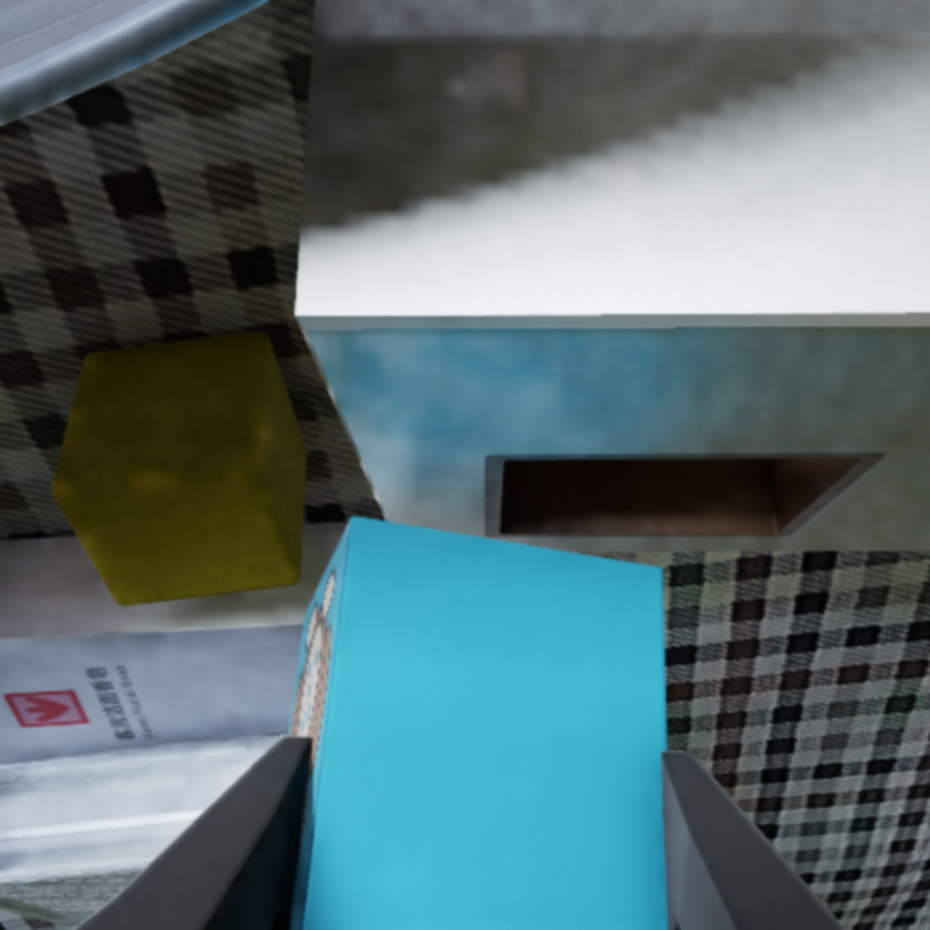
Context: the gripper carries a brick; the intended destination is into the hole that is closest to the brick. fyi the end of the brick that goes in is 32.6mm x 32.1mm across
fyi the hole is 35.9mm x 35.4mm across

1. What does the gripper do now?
Tilt the brick's back end 3° right and 10° away from the camera, pivoting on its leading end. Turn it 15° counterclockwise, as seen from its back end. Shift the brick 21 mm right and 2 mm away from the camera. Then push it straight in.
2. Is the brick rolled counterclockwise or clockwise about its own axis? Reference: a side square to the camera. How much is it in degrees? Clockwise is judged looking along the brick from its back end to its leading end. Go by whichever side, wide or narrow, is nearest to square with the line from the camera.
clockwise, 13°
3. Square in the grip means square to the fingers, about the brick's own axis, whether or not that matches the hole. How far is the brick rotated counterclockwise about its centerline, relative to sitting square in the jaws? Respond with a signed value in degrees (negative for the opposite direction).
-15
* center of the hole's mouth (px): (658, 501)
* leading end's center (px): (469, 590)
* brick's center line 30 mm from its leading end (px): (447, 891)
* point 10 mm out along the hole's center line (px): (663, 590)
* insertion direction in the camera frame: [0.00, -0.94, 0.35]
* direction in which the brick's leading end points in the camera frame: [0.06, -0.86, 0.51]
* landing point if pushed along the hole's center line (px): (470, 499)
